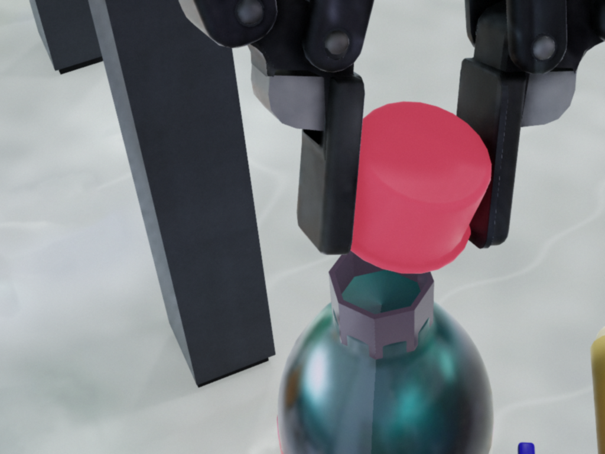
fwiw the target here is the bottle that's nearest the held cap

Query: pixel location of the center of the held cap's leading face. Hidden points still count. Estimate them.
(397, 213)

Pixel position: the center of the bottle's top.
(380, 276)

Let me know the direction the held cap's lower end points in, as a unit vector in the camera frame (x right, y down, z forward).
[-0.20, 0.60, 0.78]

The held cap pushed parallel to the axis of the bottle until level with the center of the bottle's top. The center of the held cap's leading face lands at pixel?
(397, 306)

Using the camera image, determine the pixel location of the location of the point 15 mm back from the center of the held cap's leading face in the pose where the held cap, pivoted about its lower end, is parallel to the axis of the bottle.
(397, 166)

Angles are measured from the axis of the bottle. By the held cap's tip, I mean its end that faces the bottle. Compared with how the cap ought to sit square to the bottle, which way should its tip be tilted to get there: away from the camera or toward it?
Toward it

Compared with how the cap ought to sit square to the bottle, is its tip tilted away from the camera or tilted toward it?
Away from the camera

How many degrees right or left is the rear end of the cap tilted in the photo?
15° right.

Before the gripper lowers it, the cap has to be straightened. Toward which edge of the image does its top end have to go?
Left

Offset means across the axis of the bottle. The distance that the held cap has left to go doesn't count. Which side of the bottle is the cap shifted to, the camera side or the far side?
The camera side, 9.2 mm.

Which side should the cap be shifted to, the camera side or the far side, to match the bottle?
The far side, 9.2 mm.
